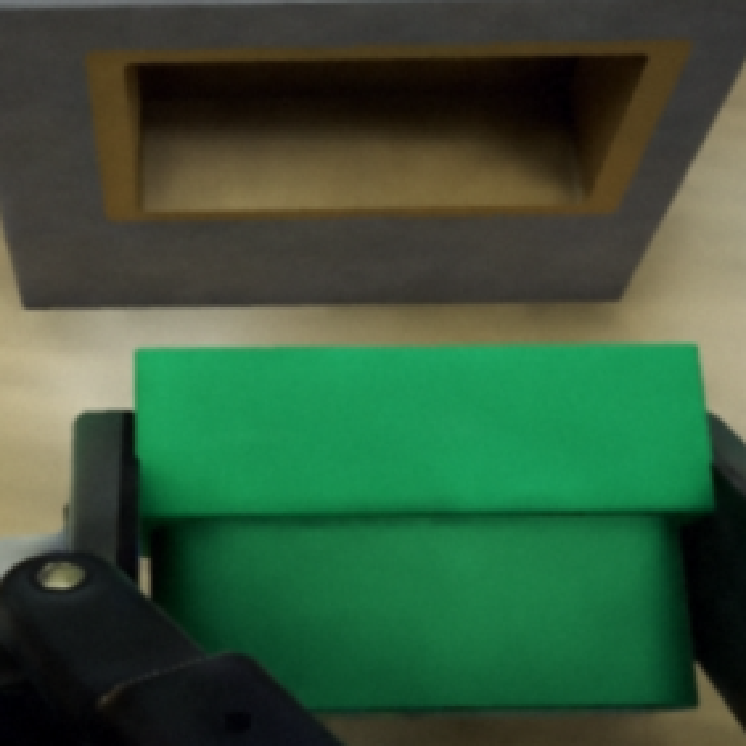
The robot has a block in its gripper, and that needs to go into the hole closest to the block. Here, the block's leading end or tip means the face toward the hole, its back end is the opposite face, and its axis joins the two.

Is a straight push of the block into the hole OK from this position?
Not yet. Swing the block's back end 11 deg toward the camera, pivoting on its leading end. Twist it 3 deg counterclockwise, as seen from its back end. Then slide it straight in.
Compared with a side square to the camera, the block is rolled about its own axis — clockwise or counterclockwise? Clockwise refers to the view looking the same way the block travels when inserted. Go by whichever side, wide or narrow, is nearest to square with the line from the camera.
Clockwise
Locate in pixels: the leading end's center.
(394, 382)
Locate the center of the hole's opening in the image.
(372, 139)
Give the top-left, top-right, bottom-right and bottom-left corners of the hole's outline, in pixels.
(123, 63), (650, 53), (586, 204), (137, 211)
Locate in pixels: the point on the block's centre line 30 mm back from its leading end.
(409, 633)
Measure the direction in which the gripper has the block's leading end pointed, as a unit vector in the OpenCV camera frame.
[-0.01, -0.96, 0.28]
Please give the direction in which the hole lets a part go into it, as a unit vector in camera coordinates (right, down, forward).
[0.00, -0.89, 0.46]
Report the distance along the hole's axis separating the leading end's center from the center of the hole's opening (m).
0.0364 m
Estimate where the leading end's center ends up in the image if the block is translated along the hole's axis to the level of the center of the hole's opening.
(374, 139)
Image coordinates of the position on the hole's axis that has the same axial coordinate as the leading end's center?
(391, 382)
